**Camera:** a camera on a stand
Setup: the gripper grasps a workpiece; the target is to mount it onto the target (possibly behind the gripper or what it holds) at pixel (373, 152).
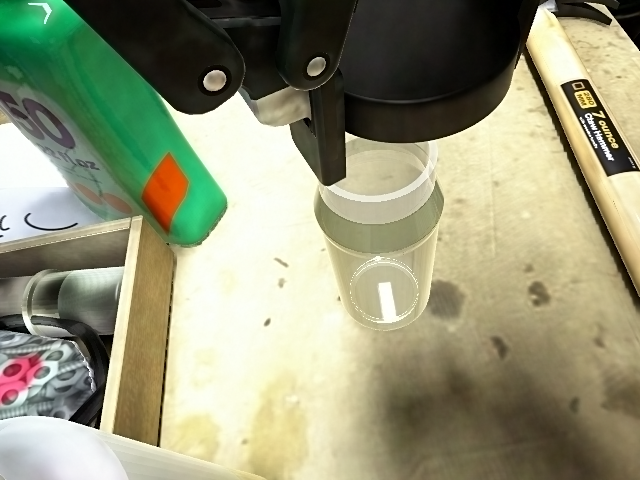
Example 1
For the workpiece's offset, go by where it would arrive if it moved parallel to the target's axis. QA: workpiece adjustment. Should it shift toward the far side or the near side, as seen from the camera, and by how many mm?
Far side, 4.4 mm

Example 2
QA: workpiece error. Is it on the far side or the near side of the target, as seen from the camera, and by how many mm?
Near side, 4.4 mm

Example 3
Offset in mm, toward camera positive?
4.4 mm

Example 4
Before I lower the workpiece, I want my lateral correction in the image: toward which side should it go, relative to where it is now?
The left.

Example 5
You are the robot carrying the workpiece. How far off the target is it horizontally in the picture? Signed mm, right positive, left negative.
+10.0 mm
